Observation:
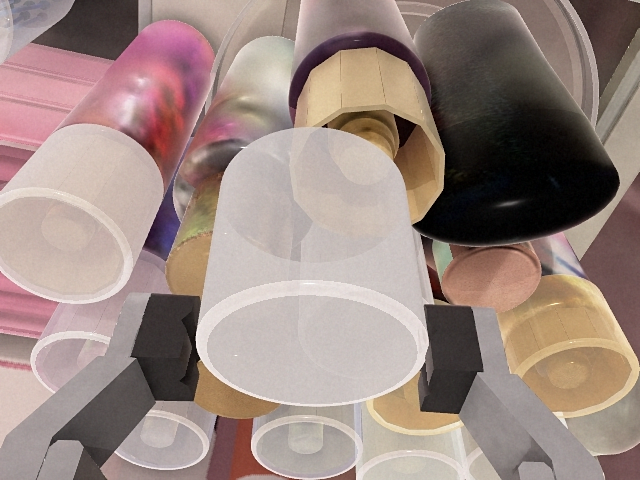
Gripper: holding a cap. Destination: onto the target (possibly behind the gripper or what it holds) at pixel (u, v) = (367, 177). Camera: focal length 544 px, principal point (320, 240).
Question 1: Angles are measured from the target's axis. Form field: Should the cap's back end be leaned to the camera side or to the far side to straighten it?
The back end should be leaned 10.3° to the camera side.
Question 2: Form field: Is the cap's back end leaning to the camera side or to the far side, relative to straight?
The back end leans 10.3° to the far side.
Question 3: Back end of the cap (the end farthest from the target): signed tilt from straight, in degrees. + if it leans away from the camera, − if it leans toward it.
10.3°
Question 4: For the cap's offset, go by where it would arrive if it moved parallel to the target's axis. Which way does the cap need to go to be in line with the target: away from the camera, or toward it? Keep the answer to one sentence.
It needs to go toward the camera.
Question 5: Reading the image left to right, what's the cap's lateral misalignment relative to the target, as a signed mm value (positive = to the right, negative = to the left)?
-14.6 mm
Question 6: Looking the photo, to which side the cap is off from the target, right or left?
Left
